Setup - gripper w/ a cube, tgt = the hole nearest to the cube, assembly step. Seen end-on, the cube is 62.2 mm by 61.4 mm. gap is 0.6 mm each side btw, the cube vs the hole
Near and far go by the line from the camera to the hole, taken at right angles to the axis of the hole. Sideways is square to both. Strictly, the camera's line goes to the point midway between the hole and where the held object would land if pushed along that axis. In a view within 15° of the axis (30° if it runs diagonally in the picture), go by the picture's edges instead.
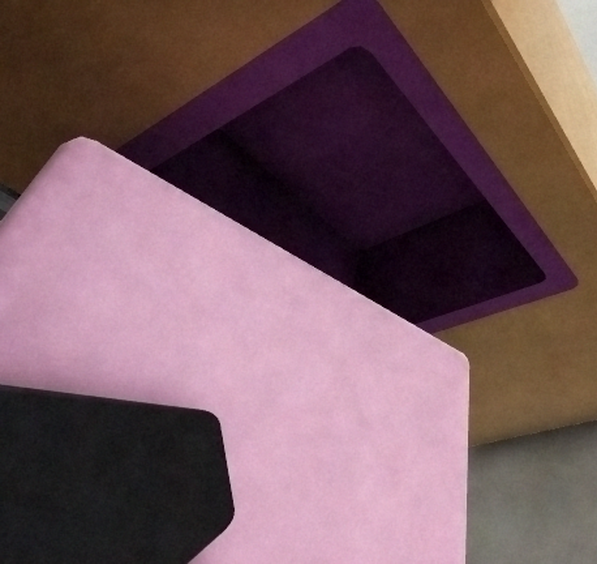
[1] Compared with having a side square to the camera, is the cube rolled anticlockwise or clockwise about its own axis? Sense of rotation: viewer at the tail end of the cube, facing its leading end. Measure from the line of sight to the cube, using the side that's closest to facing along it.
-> Clockwise
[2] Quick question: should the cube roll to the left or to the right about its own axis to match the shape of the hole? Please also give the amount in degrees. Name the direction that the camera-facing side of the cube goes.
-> Right, 9°
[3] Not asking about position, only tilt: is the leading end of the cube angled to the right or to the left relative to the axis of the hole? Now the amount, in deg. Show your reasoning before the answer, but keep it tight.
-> Leading end at (211, 340)
10 mm back along its center line: (192, 397)
If it were straight, that would be at (189, 396)
The difference has a component of 2.1 px to the right
At about 7.21 px/mm, that's 2.1 / 7.21 = 0.3 mm
Its tail end leans asin(0.3 / 10) = 2° that way, so its leading end points to the left
Answer: Left, 2°
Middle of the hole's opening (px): (346, 241)
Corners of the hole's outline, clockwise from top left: (106, 196), (361, 40), (549, 279), (338, 349)
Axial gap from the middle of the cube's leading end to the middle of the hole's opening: 28.2 mm
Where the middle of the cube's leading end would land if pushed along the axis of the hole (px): (259, 219)
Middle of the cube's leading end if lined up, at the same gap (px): (317, 361)
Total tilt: 2°
